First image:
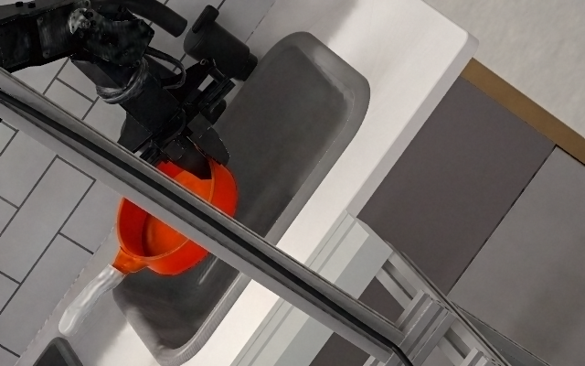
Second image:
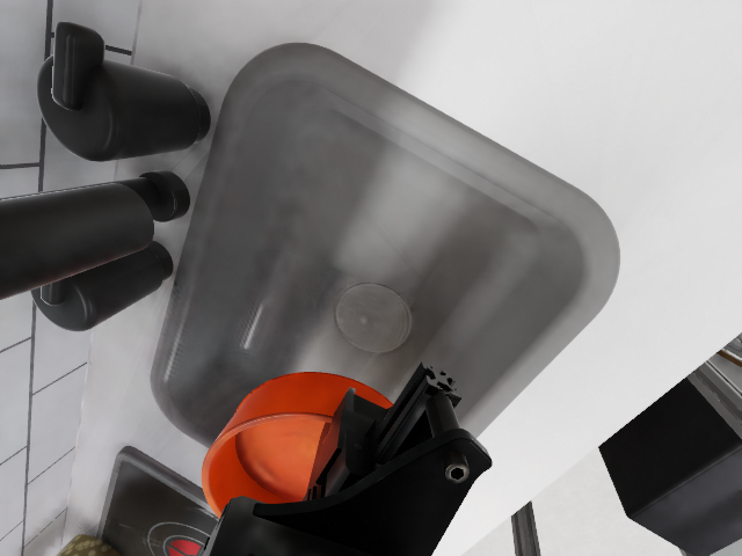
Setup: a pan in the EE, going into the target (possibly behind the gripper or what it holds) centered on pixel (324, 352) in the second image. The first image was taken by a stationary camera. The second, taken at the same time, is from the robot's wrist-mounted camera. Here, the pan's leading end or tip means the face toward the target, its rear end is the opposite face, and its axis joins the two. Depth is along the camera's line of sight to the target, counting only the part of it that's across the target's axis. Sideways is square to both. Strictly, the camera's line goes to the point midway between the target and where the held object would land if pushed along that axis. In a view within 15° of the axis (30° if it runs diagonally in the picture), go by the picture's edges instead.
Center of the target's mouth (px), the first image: (231, 191)
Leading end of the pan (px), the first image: (188, 218)
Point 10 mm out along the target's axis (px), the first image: (220, 184)
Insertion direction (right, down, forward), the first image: [0.74, 0.48, 0.47]
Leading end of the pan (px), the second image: (318, 445)
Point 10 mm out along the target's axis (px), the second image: (317, 363)
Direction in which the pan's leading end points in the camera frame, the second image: [0.02, -0.41, 0.91]
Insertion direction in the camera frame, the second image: [0.24, -0.37, 0.90]
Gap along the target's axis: 25 mm
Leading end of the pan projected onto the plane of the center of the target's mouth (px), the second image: (335, 408)
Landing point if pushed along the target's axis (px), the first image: (215, 235)
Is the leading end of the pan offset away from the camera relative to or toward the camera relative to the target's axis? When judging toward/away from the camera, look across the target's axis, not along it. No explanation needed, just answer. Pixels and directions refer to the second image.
Away
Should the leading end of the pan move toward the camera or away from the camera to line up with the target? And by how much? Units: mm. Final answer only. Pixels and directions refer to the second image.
Toward, 30 mm
